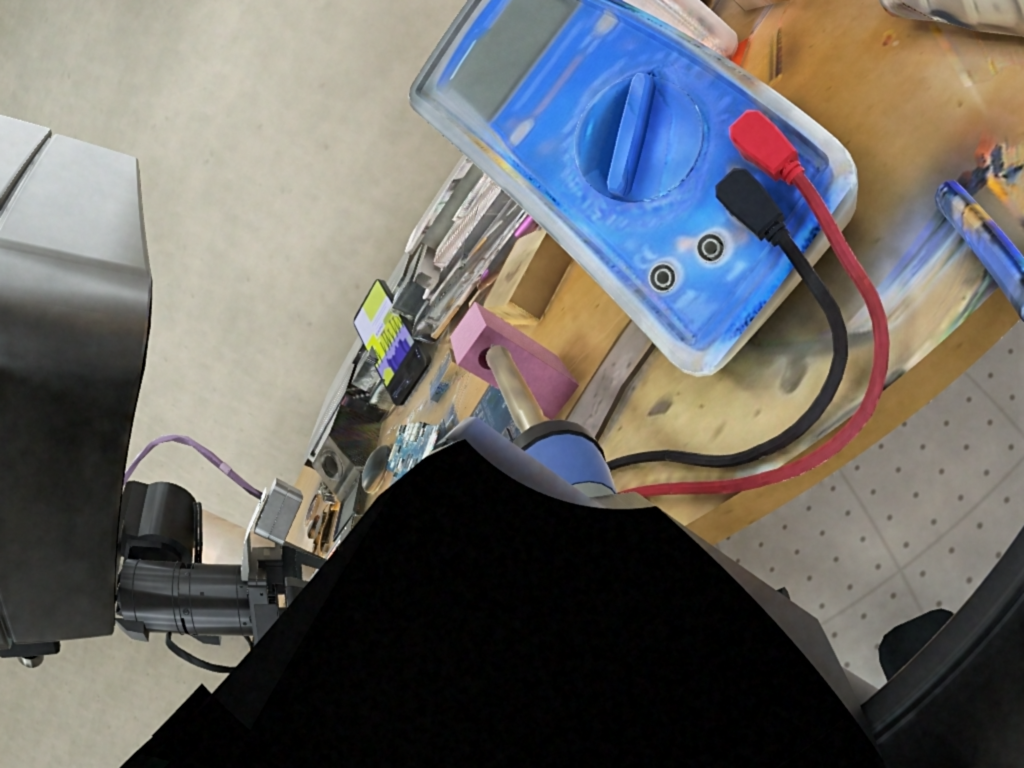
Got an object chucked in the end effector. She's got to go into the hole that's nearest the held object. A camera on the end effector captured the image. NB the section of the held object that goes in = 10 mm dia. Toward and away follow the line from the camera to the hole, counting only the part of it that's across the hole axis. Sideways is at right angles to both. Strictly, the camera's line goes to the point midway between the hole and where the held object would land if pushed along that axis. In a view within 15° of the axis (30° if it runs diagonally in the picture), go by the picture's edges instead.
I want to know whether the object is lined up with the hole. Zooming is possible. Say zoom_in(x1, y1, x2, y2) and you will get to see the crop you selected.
zoom_in(440, 300, 540, 400)
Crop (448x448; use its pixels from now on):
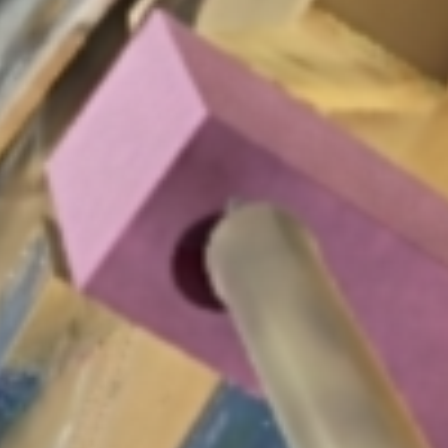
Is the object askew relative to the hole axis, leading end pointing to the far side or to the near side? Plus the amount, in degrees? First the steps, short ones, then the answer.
If it were straight, the object would be seen about 23° from end-on
It's seen about 20° from end-on
Its tail end leans 23 - 20 = 3° to the near side, so its leading end points to the far side
So: 3° to the far side
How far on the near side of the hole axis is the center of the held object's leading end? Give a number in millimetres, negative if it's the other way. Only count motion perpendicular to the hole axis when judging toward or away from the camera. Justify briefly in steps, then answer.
Leading end at [232, 199], hole at [224, 262]
Gap along the axis ≈ 2.5 mm
Pushed straight in, it lands at [228, 190]
Its miss has a component of 64.0 px to the near side
Scale that way ≈ 8.95 px/mm
Offset = 64.0 / 8.95 = 7.2 mm
So: 7.2
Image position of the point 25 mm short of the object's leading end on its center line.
[275, 284]
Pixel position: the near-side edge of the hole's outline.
[204, 216]
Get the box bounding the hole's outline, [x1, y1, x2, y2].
[171, 212, 277, 311]
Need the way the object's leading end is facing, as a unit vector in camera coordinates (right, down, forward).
[-0.19, -0.38, 0.90]
